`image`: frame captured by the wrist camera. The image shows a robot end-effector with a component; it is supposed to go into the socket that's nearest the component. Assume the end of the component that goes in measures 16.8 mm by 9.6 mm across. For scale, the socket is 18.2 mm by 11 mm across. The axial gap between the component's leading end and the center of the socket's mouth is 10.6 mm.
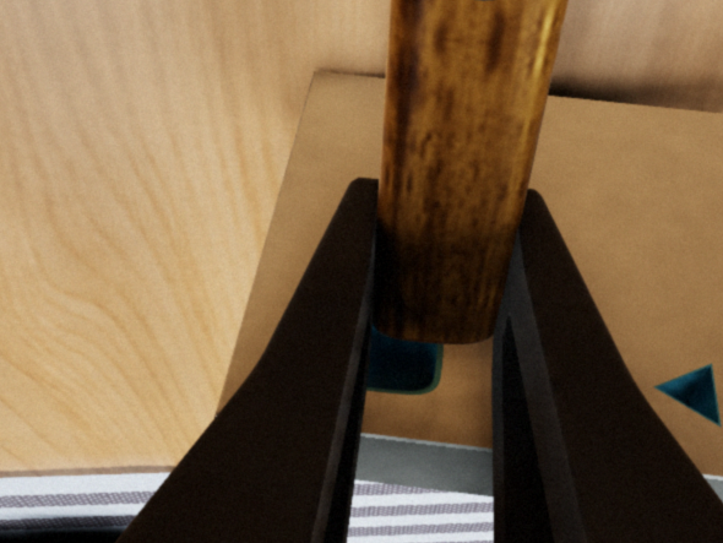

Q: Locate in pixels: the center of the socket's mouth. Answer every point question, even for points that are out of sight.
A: (374, 354)
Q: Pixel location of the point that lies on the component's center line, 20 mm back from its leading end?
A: (445, 226)
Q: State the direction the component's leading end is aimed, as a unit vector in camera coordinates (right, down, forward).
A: [-0.05, 0.63, 0.77]
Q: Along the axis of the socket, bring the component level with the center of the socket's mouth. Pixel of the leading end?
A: (428, 362)
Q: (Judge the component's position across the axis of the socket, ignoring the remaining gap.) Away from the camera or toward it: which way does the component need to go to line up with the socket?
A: away
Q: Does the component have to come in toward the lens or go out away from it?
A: out
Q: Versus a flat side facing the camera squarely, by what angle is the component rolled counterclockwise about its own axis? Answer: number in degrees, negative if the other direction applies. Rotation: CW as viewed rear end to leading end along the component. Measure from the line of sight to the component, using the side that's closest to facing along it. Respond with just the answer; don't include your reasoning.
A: 5
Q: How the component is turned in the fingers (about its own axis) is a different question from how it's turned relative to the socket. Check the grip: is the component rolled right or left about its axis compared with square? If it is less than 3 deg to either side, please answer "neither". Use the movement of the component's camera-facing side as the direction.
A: neither
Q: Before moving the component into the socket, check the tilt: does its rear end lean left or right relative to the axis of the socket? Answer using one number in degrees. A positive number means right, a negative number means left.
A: 0
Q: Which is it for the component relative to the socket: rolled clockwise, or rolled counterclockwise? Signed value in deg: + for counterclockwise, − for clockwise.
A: 4
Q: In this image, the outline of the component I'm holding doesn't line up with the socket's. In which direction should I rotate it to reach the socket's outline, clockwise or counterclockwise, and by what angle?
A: Clockwise, 4°.
